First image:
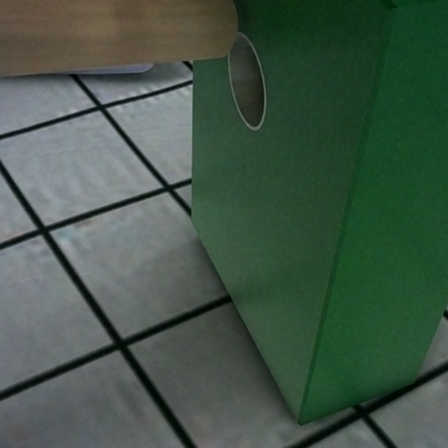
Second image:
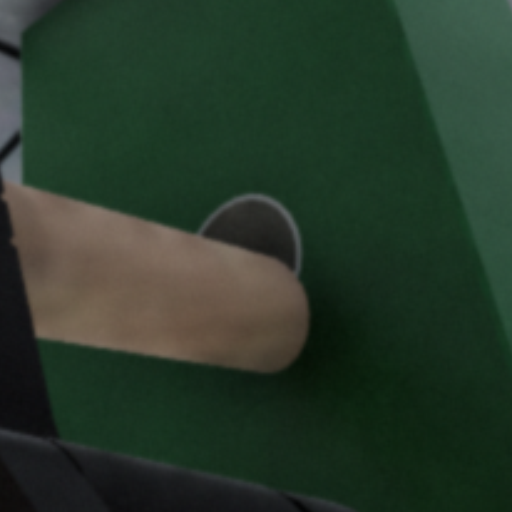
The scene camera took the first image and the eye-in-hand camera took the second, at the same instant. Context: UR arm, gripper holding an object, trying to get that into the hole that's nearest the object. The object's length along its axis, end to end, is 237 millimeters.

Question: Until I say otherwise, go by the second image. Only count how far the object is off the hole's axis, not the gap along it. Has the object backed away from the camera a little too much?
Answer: No
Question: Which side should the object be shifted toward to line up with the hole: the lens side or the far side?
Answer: the far side
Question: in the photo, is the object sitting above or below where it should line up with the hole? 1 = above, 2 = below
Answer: 2
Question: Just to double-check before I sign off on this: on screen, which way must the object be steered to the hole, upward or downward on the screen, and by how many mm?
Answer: Upward, 3 mm
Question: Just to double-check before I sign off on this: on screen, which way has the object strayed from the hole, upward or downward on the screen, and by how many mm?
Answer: Downward, 3 mm
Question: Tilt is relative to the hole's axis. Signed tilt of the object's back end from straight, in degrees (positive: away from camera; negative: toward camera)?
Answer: -5°
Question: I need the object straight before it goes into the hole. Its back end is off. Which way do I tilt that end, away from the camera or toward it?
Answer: Away from the camera.
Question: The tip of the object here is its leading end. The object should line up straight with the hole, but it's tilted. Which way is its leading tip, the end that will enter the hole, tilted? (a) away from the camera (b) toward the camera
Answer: a
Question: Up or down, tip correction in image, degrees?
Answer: Down 12°
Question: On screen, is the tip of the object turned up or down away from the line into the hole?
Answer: up
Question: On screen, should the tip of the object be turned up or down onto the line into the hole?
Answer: down
